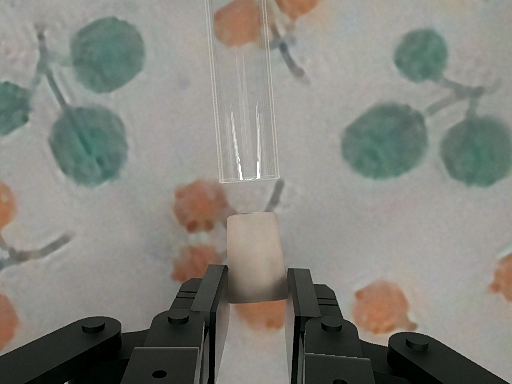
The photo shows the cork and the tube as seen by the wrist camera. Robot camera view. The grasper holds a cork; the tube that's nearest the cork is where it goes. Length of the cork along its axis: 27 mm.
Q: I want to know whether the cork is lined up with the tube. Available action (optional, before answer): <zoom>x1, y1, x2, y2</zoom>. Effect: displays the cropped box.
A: <zoom>150, 160, 350, 360</zoom>
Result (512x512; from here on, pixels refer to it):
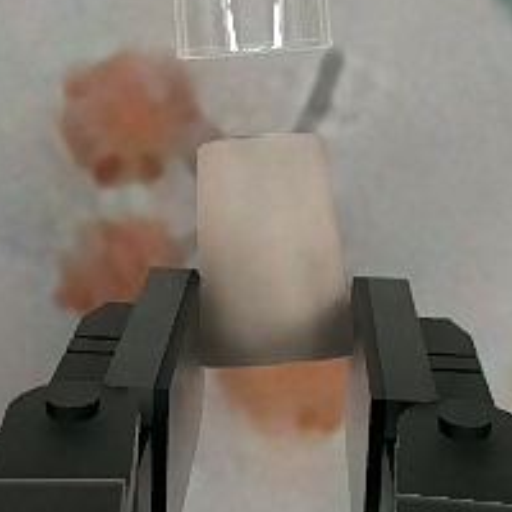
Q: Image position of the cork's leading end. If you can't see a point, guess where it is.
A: (261, 141)
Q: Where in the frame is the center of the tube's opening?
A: (255, 53)
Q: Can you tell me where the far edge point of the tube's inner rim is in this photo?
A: (255, 53)
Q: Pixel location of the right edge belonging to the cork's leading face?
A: (324, 136)
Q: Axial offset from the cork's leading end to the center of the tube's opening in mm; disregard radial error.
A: 11.1 mm
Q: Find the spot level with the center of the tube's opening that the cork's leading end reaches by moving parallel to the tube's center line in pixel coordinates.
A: (253, 53)
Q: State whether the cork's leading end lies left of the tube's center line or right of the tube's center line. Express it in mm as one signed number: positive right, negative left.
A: -0.2
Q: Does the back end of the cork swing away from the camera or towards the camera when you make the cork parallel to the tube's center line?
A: Away
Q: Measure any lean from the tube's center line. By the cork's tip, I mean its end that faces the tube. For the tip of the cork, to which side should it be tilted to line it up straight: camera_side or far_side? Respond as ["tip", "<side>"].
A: ["tip", "camera_side"]
